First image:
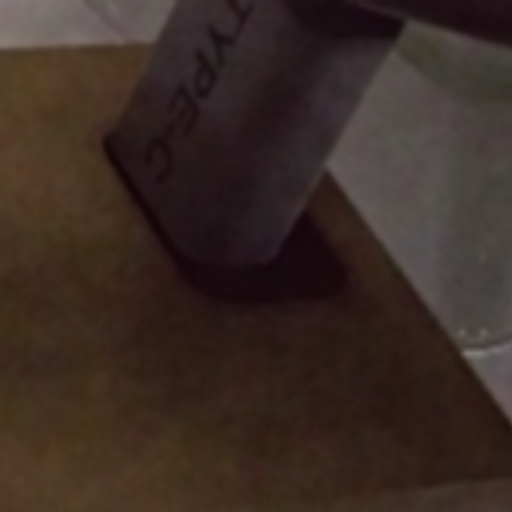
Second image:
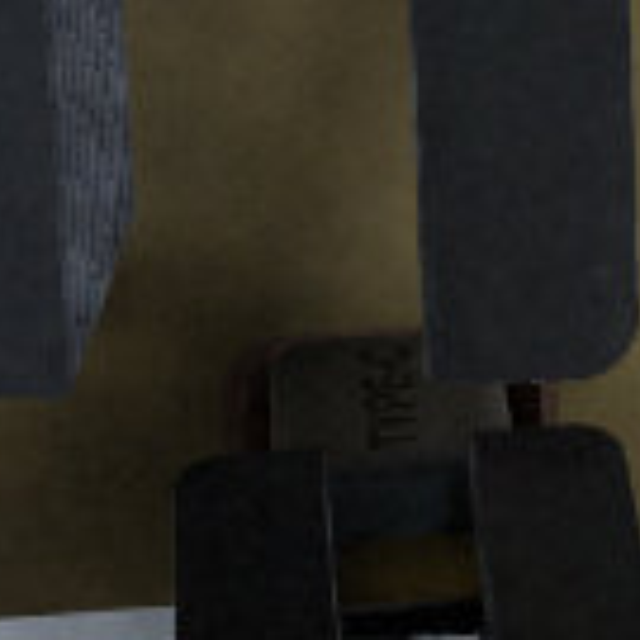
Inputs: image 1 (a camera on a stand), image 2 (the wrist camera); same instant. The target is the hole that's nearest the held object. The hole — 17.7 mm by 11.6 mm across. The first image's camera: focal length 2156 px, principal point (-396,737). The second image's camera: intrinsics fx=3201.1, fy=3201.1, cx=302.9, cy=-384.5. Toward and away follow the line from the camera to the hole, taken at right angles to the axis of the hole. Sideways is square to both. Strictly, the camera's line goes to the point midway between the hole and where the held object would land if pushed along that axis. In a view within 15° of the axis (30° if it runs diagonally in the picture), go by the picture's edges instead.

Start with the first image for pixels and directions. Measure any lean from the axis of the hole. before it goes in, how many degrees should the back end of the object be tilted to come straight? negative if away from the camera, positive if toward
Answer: +3°

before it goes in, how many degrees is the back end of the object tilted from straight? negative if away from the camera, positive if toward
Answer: -3°

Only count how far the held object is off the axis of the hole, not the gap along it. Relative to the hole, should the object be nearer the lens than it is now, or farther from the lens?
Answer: Farther

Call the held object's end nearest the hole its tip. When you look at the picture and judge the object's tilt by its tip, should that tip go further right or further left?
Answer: The tip should go further right.

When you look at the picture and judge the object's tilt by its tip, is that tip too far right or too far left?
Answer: The tip is too far left.

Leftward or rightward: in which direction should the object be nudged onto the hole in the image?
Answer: Rightward
